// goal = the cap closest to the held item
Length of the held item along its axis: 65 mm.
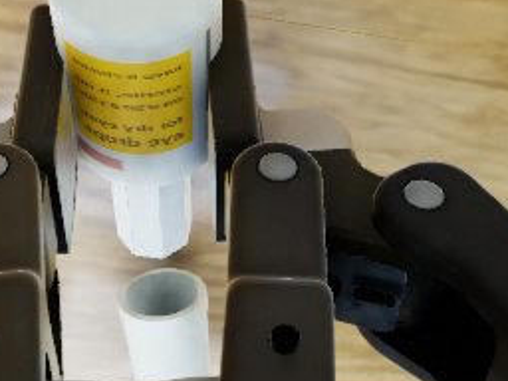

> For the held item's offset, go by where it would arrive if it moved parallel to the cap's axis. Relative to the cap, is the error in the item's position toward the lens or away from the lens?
Toward the lens

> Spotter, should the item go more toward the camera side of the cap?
No

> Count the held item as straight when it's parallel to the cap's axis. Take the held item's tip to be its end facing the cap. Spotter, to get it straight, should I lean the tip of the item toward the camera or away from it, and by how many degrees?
Toward the camera, 24.1°

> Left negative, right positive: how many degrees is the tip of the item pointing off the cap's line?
-1.7°
